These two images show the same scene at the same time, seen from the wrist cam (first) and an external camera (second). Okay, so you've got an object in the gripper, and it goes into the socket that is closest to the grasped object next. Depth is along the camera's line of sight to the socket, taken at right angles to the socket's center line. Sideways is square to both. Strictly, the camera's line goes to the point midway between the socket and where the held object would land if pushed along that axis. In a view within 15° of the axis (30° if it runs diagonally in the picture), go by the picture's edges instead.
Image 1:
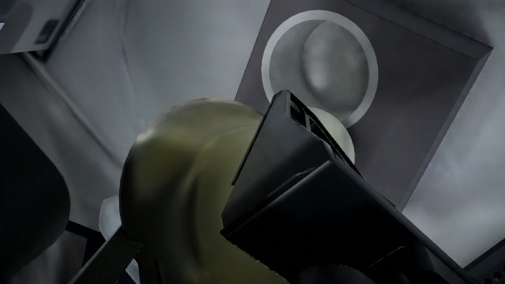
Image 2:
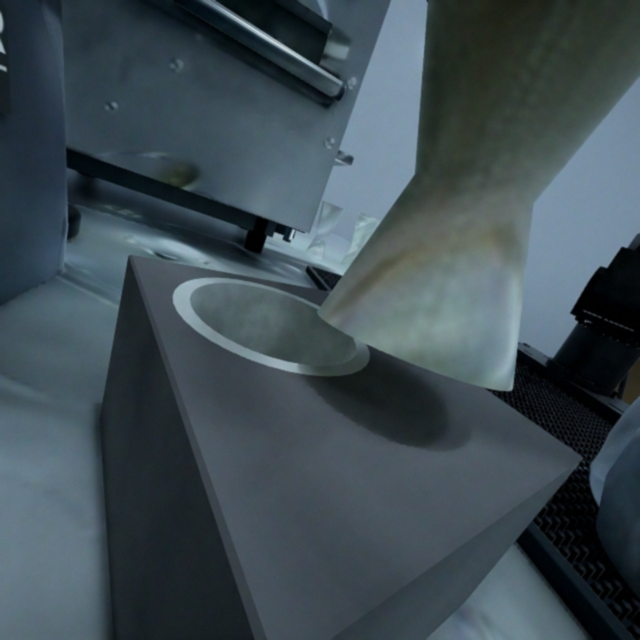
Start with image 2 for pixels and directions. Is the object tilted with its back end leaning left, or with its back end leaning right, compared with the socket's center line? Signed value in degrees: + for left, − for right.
3
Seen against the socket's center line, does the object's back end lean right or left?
Left
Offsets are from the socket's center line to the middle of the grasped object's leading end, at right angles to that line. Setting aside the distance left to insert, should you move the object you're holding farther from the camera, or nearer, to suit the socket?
Farther
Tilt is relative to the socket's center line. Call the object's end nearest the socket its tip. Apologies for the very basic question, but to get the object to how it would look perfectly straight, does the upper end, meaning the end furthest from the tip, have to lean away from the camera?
No
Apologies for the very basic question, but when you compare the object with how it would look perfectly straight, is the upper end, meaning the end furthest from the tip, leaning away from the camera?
Yes
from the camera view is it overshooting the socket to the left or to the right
to the right
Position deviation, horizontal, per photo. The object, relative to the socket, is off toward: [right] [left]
Right
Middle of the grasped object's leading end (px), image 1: (305, 155)
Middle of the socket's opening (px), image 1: (316, 73)
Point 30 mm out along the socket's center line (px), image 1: (289, 83)
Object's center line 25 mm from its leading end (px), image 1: (289, 165)
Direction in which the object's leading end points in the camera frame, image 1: [0.34, -0.13, 0.93]
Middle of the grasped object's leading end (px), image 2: (408, 343)
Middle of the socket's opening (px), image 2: (278, 318)
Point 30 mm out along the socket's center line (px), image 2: (315, 214)
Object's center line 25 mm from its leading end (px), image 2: (451, 237)
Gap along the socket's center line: 12 mm
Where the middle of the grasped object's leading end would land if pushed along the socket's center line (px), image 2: (386, 386)
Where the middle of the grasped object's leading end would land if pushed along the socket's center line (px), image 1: (315, 149)
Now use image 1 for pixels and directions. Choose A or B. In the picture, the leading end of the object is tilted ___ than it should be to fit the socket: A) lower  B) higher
A
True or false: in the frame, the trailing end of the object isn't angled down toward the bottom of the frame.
True
